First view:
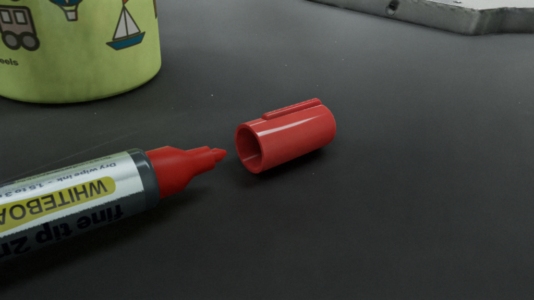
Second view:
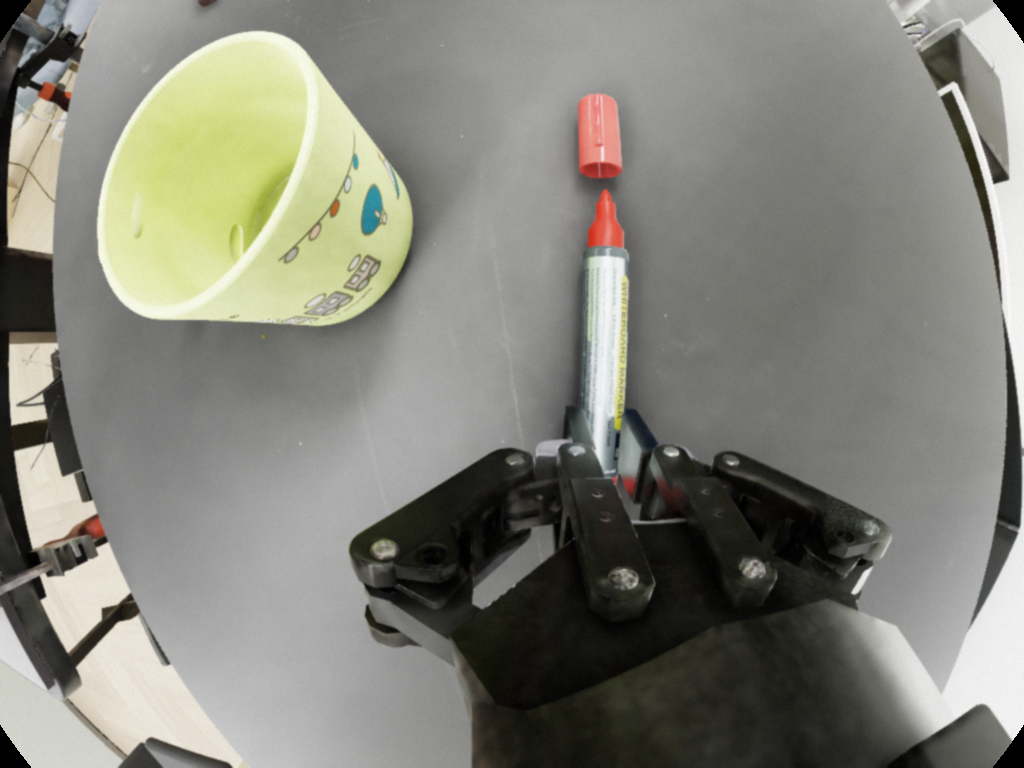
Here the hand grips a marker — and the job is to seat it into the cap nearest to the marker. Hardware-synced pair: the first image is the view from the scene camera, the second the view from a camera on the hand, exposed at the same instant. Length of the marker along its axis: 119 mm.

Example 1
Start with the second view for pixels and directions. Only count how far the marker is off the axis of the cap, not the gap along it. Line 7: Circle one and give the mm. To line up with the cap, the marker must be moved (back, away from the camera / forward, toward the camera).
Back, away from the camera, 2.5 mm
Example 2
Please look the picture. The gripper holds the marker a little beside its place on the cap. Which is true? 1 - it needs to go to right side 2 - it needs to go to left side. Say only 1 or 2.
2
